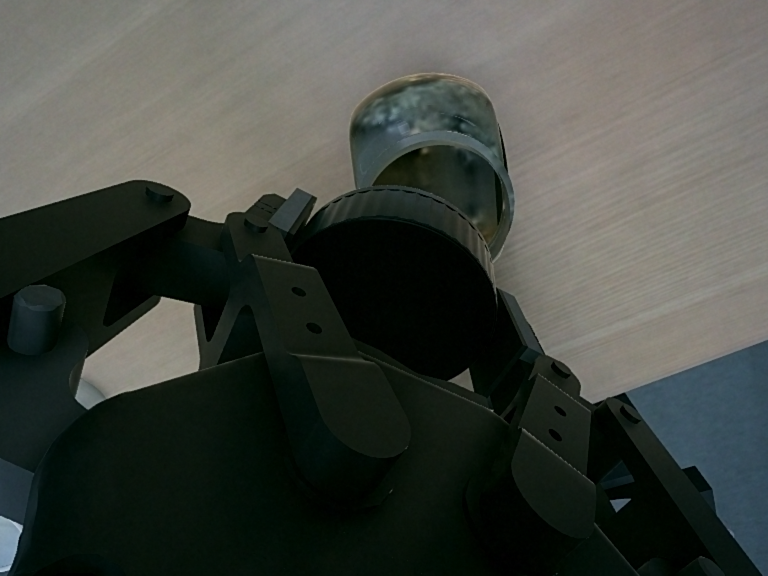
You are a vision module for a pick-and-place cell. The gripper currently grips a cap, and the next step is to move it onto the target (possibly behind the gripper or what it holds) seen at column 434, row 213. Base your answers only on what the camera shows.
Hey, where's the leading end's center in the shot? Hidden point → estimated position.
[391, 279]
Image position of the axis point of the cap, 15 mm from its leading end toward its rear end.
[386, 307]
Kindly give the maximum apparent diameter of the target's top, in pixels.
162 px
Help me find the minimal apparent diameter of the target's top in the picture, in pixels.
151 px
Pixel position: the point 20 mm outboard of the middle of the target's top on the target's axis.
[440, 231]
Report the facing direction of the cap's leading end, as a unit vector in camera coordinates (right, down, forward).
[0.10, -0.57, 0.82]
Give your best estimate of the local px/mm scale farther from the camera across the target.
2.4
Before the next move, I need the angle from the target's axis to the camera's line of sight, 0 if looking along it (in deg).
20 deg
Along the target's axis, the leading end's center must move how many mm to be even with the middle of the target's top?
41 mm
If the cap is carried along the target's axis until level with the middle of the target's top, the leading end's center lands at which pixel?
[390, 233]
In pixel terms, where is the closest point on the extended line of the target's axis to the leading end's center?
[446, 255]
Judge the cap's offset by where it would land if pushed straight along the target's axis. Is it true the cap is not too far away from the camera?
No
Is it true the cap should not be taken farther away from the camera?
Yes
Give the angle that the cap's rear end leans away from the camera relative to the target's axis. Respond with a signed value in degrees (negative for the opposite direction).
6
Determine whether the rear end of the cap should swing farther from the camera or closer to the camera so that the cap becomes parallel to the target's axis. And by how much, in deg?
Closer, 6 deg
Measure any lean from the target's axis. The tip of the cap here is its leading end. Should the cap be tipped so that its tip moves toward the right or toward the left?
Its tip should move toward the left.
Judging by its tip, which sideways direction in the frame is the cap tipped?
Right
